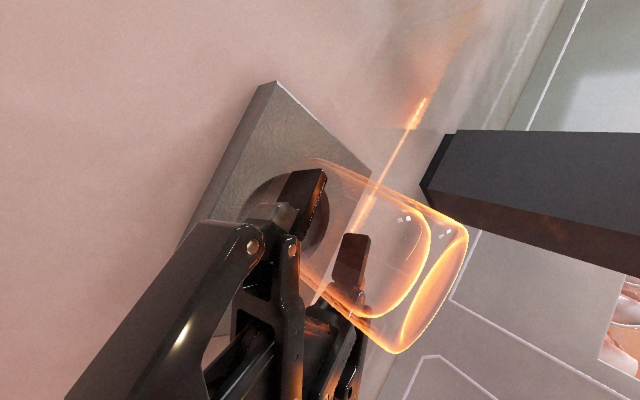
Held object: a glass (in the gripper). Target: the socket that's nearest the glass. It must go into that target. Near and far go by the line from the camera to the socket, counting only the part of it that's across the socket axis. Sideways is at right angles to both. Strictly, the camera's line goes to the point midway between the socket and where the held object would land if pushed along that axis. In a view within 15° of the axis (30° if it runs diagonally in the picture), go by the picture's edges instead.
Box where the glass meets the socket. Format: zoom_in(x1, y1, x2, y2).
zoom_in(180, 60, 480, 360)
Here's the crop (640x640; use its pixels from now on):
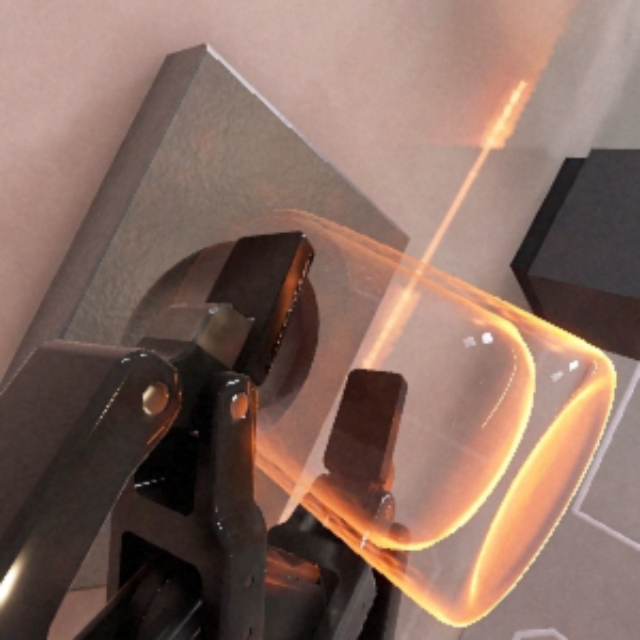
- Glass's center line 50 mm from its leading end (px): (379, 388)

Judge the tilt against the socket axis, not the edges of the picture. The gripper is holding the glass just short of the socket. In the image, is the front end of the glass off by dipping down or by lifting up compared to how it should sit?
up

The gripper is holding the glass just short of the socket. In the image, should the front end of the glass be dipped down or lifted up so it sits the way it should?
down
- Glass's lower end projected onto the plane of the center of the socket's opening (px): (266, 316)
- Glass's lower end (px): (272, 319)
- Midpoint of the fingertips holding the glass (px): (345, 301)

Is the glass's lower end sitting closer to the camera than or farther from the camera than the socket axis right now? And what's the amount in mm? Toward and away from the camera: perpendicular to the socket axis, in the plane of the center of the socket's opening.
Farther, 4.0 mm

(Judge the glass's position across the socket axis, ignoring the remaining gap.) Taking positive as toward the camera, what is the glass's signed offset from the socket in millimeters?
-4.0 mm
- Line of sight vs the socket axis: 40.2°
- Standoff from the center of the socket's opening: 3.3 mm
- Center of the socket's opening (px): (233, 355)
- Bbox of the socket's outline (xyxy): [114, 240, 319, 462]
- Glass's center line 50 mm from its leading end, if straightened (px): (384, 376)
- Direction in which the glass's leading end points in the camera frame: [-0.62, -0.34, 0.71]
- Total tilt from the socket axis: 4.3°
